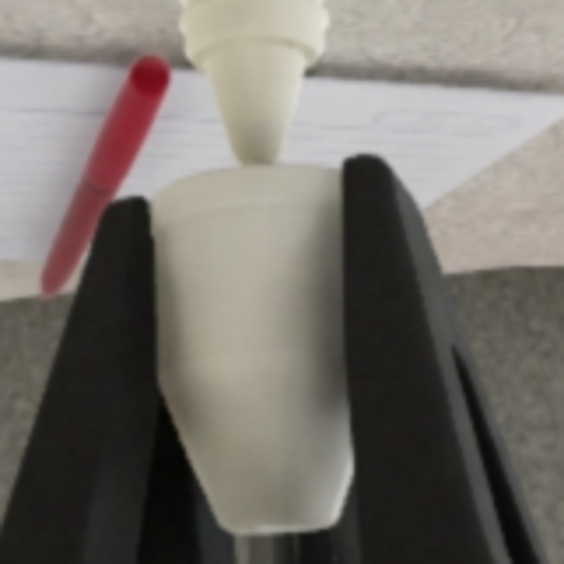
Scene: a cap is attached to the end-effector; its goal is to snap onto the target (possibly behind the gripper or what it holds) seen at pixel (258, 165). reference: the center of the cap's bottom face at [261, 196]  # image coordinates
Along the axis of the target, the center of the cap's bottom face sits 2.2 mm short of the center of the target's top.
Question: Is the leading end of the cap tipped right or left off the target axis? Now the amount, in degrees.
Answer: 0 degrees
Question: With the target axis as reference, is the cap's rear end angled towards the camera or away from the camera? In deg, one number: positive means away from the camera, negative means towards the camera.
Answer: 1
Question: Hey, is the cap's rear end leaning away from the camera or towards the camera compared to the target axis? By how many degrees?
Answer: away, 1 degree
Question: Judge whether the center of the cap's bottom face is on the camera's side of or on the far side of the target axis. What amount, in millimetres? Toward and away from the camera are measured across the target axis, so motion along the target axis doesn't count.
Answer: far side, 1.7 mm
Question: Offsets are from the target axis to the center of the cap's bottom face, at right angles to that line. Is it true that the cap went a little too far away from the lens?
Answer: Yes
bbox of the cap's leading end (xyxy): [149, 162, 373, 225]
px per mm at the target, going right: 11.5
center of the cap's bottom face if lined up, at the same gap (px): [260, 190]
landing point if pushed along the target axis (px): [260, 170]
